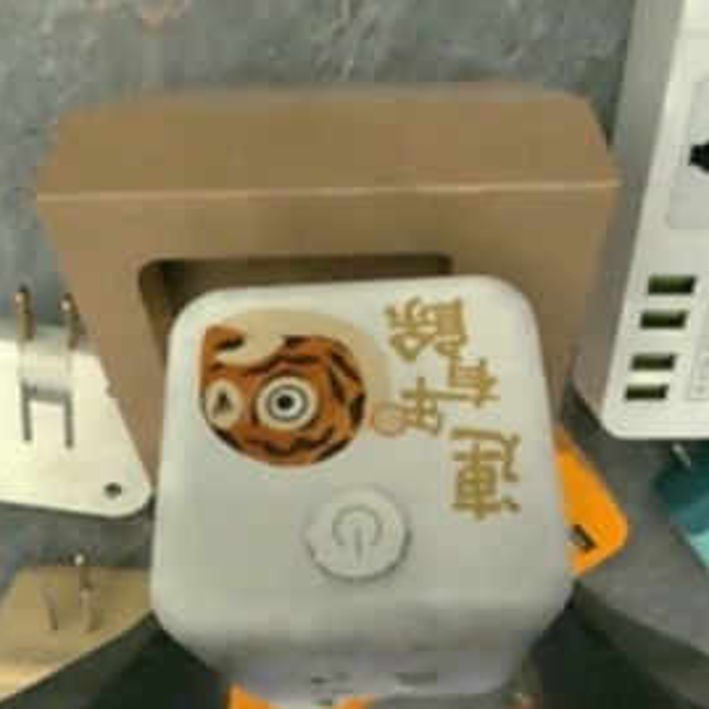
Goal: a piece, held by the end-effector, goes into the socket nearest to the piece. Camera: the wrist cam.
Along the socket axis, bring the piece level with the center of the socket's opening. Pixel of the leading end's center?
[357, 324]
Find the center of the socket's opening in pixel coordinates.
[310, 379]
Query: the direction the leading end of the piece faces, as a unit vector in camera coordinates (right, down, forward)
[-0.04, -0.92, 0.39]
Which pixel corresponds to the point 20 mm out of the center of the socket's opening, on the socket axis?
[308, 448]
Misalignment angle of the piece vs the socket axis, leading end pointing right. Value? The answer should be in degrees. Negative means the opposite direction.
-1
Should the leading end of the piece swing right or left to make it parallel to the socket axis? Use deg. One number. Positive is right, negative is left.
1
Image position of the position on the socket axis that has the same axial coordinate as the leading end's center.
[309, 424]
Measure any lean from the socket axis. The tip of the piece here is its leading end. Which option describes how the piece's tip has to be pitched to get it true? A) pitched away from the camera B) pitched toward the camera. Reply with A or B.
A
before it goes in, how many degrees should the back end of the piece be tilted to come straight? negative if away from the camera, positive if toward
+13°
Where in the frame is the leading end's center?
[358, 371]
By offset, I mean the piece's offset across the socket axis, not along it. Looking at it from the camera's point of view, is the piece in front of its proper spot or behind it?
front
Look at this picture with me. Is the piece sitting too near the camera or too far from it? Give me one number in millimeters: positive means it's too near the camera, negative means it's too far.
+15 mm
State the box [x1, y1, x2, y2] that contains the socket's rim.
[128, 251, 466, 472]
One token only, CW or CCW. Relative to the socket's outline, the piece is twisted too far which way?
CCW
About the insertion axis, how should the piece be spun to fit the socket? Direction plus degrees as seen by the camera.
CW 2°
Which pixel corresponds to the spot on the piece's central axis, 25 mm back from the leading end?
[363, 490]
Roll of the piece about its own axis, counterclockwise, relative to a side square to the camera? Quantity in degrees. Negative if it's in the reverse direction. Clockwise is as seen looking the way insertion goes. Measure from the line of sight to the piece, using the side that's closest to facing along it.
2
